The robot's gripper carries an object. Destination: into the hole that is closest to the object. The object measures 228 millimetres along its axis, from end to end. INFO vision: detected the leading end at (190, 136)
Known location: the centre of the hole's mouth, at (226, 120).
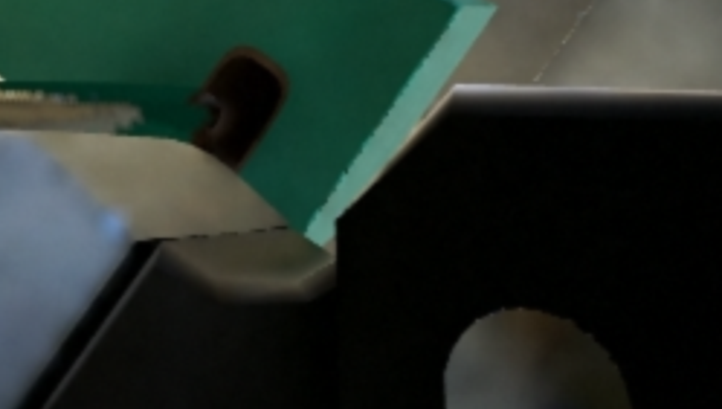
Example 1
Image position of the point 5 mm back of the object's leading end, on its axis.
(177, 136)
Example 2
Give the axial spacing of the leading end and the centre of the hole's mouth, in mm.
4.9 mm
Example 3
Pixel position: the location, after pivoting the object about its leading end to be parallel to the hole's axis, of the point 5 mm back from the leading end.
(178, 140)
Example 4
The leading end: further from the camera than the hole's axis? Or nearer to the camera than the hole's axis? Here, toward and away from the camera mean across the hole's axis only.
further
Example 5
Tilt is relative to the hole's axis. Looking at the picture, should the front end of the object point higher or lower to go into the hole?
higher
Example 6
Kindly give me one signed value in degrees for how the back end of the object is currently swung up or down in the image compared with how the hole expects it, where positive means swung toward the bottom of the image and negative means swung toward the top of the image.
-5°
